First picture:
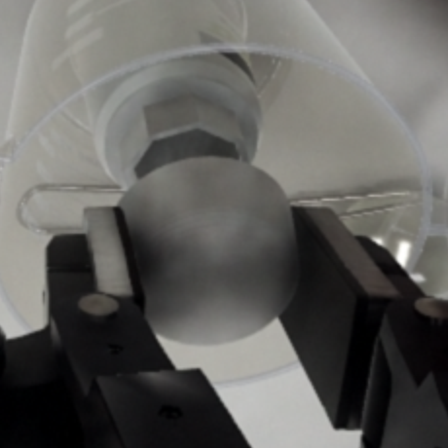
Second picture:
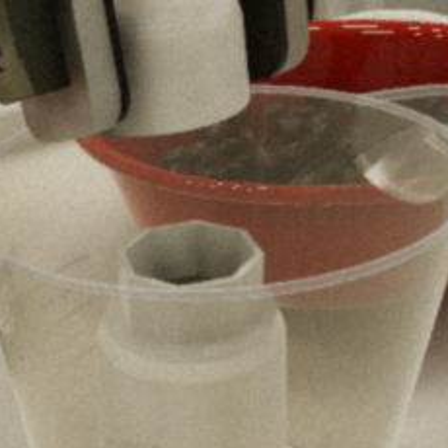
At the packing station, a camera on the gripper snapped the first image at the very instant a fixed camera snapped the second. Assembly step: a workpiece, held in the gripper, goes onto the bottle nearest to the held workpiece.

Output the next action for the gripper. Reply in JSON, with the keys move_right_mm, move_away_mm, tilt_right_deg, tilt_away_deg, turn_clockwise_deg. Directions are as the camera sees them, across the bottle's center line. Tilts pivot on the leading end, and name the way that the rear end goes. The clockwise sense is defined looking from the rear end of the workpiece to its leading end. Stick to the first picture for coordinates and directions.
{"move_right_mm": 0.3, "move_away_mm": 6.8, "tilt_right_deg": -1, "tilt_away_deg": 0, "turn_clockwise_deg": 0}
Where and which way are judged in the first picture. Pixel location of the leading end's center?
(199, 232)
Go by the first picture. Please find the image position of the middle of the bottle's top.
(188, 177)
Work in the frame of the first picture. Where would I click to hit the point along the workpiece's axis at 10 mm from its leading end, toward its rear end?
(207, 269)
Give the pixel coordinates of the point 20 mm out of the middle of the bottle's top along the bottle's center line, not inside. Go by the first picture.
(202, 239)
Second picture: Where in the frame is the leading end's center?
(150, 101)
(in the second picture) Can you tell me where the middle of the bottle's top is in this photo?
(188, 252)
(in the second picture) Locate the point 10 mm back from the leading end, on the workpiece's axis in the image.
(147, 37)
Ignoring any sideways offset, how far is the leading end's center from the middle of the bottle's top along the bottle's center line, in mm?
26.3 mm
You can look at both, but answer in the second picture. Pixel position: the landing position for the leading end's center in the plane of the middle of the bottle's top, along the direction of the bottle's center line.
(156, 245)
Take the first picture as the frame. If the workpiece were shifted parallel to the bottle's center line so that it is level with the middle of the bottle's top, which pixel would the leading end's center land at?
(180, 150)
